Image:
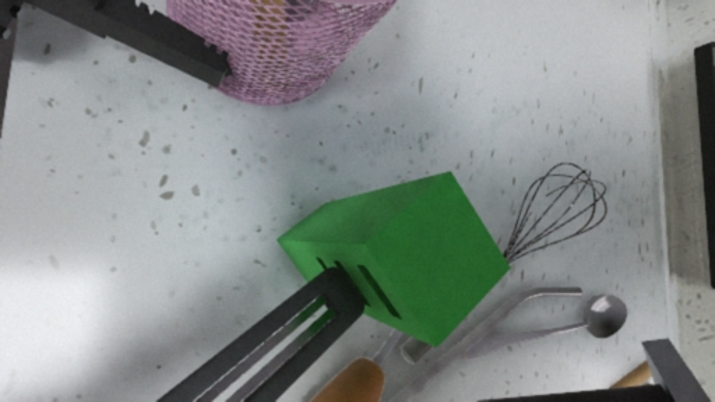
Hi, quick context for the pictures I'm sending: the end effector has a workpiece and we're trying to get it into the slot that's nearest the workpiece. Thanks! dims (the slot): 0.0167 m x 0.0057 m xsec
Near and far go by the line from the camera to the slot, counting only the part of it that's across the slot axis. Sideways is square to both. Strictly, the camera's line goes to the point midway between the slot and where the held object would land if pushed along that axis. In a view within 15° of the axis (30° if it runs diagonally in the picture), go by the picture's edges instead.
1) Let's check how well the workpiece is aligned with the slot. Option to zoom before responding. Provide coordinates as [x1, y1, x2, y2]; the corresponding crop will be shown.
[210, 192, 420, 402]
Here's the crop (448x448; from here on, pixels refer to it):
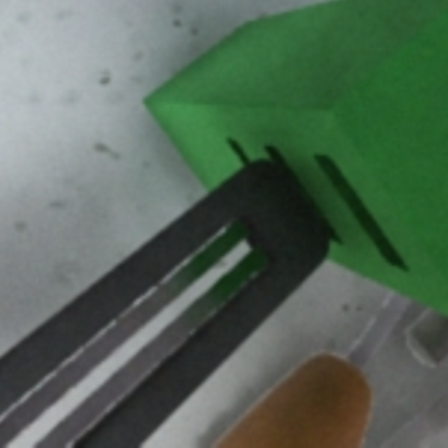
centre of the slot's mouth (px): [303, 194]
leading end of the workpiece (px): [297, 200]
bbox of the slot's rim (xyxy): [261, 144, 346, 246]
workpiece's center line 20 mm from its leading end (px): [190, 295]
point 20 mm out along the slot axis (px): [185, 298]
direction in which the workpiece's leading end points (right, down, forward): [0.61, -0.40, 0.68]
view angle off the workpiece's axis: 56°
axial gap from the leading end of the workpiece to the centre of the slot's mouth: 1 mm
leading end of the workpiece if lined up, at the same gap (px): [297, 200]
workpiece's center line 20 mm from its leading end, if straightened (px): [178, 305]
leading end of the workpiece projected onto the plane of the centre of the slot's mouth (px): [303, 194]
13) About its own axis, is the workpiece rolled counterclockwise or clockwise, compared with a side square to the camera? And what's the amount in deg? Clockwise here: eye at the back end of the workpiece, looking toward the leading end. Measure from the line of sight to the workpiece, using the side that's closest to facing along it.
6° clockwise
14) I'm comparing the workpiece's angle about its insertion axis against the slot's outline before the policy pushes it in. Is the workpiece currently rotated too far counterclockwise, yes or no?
Yes.
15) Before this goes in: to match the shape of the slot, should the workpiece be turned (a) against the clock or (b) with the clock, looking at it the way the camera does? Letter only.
b
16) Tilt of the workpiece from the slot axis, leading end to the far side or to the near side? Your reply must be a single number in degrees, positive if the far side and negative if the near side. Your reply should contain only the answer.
22
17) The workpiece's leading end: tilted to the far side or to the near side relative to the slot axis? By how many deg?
22° to the far side
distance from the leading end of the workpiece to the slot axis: 0 mm
